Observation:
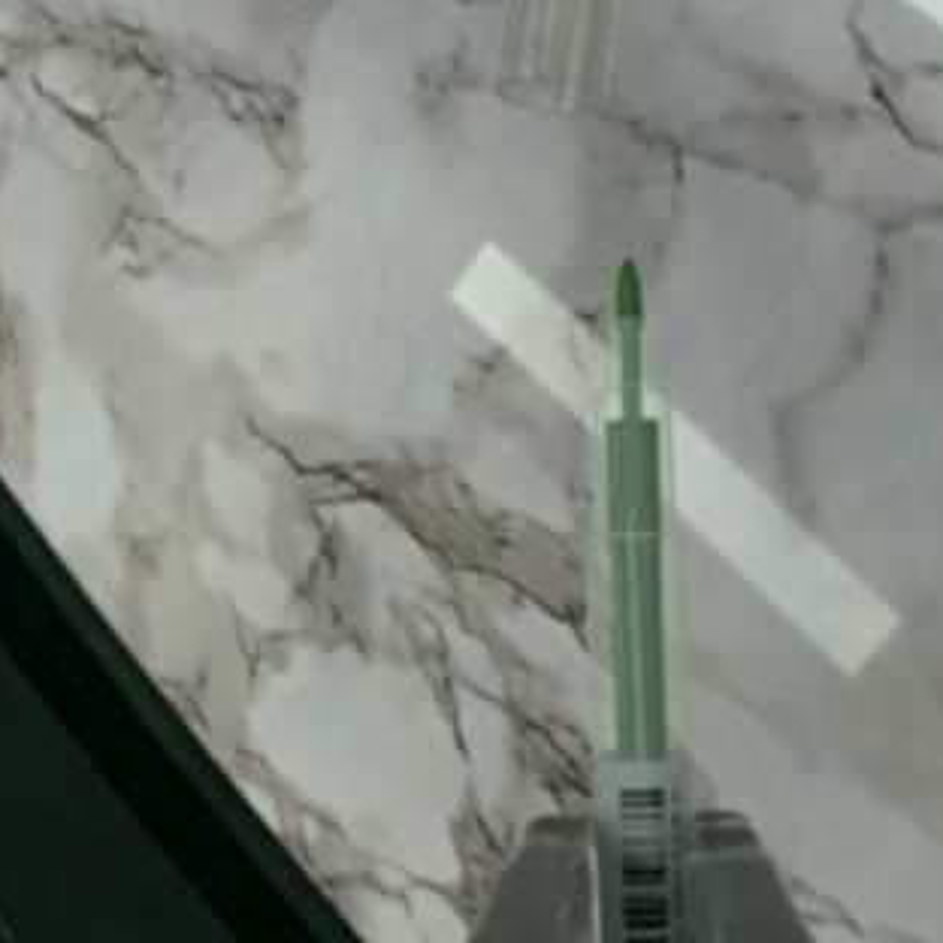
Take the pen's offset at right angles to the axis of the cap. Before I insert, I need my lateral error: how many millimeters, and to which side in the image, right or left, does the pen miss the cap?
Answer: 9.3 mm, right
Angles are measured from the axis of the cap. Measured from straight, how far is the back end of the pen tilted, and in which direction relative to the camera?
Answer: 2.8°, away from the camera
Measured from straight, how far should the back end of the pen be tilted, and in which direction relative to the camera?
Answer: 2.8°, toward the camera
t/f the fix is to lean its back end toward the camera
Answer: true
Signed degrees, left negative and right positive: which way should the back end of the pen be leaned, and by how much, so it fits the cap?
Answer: -7.9°
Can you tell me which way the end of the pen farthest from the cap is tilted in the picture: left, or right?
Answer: Right
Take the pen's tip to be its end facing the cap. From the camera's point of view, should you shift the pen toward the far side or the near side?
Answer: The near side
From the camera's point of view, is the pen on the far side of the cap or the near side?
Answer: The far side
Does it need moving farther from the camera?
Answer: No.
